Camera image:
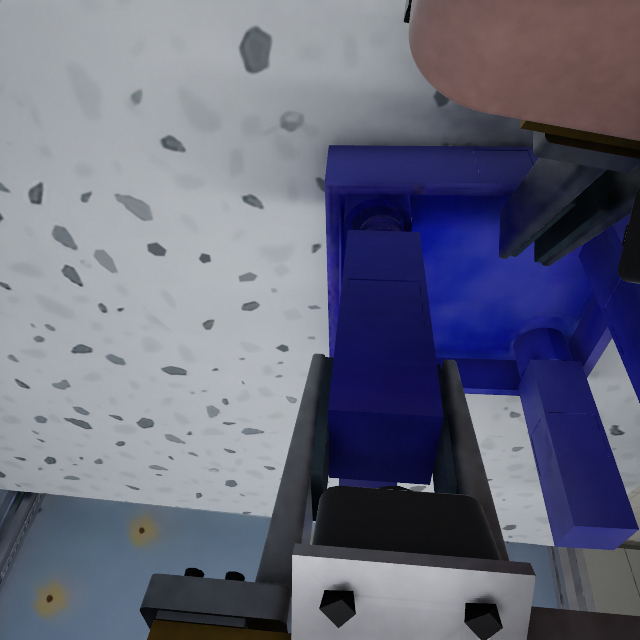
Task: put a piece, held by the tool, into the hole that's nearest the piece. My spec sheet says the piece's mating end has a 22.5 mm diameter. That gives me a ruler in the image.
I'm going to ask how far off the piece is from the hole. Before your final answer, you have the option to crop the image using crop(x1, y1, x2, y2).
crop(300, 160, 550, 410)
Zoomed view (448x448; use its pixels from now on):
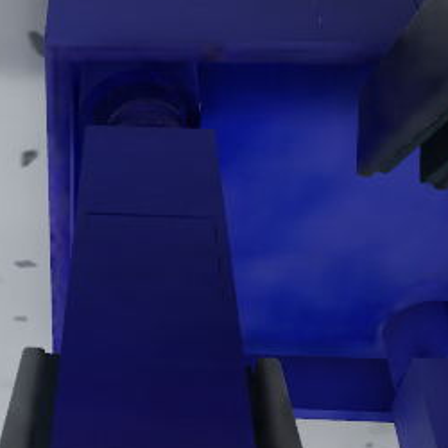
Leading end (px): [146, 132]
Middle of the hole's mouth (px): [139, 121]
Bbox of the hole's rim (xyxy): [91, 81, 186, 157]
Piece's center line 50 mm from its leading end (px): [146, 240]
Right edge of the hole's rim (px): [186, 119]
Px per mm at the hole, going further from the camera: 3.0
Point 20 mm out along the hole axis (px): [139, 170]
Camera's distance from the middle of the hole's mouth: 24.6 cm
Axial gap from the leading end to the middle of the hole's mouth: 4.8 mm
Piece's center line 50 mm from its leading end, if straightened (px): [148, 270]
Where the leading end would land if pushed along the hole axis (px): [145, 121]

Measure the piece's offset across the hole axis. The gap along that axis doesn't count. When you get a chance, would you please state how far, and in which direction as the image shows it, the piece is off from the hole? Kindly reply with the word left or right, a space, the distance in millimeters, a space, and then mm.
right 1.8 mm

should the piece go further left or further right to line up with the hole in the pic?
further left

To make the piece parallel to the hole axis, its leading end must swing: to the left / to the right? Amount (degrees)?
0 degrees

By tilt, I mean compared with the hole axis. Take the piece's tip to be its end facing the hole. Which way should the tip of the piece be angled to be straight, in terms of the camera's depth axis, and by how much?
Toward the camera, 10°
